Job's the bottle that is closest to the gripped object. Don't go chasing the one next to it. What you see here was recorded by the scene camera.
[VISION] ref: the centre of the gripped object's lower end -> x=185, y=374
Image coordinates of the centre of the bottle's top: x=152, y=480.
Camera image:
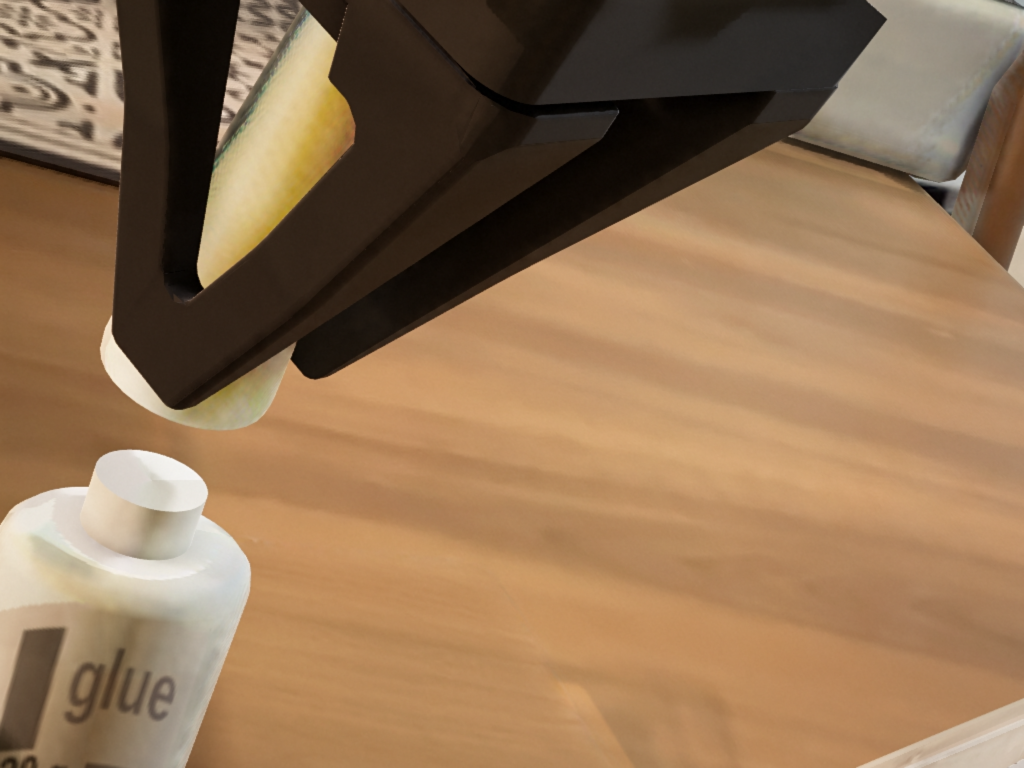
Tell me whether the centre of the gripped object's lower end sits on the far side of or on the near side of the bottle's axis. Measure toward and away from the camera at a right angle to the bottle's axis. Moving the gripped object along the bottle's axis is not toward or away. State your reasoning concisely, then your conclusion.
Lower end at x=185, y=374, bottle at x=152, y=480
Gap along the axis ≈ 16.4 mm
Pushed straight on, it lands at x=151, y=477
Its miss has a component of 2.6 px to the far side
Scale that way ≈ 3.49 px/mm
Offset = 2.6 / 3.49 = 0.7 mm
Final answer: Far side

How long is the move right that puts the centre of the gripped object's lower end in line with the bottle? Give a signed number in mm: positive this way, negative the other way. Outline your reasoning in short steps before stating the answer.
Lower end at x=185, y=374, bottle at x=152, y=480
Gap along the axis ≈ 16.4 mm
Pushed straight on, it lands at x=151, y=477
Its miss has a component of 1.4 px left
Scale that way ≈ 7.4 px/mm
Offset = 1.4 / 7.4 = 0.2 mm
Final answer: 0.2

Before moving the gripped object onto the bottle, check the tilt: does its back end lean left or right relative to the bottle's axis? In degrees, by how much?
5 degrees right

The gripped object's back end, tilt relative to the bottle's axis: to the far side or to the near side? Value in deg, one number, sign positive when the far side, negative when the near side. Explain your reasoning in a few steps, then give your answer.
If it were straight, the gripped object would be seen about 65° from end-on
It's seen about 56° from end-on
Its back end leans 65 - 56 = 9° to the near side, so its lower end points to the far side
Final answer: -9
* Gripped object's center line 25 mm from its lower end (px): x=253, y=225
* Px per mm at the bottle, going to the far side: 3.5
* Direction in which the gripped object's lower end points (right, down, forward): [-0.43, 0.75, 0.50]
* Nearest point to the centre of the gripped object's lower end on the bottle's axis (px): x=186, y=376
